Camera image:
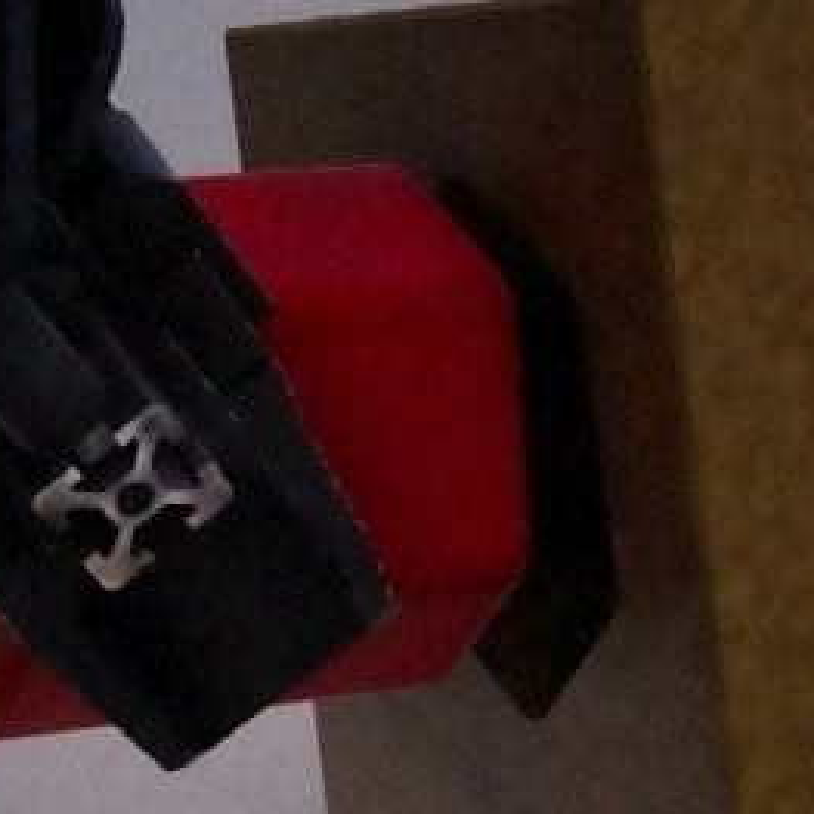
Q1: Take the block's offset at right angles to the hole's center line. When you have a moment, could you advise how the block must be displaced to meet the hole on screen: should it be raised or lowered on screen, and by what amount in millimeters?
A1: Lowered, 3.0 mm

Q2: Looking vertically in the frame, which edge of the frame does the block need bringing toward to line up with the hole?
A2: The bottom edge

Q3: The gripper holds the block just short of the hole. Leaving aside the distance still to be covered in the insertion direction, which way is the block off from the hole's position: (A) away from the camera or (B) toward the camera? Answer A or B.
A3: B

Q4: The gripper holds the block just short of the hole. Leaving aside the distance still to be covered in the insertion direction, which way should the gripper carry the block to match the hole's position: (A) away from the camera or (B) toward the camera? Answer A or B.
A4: A

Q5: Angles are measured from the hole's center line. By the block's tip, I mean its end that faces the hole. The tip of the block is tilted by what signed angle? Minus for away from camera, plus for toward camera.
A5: -2°

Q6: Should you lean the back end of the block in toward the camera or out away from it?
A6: away

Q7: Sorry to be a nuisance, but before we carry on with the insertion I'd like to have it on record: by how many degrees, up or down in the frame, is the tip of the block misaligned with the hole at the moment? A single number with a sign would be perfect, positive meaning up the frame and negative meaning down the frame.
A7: -4°
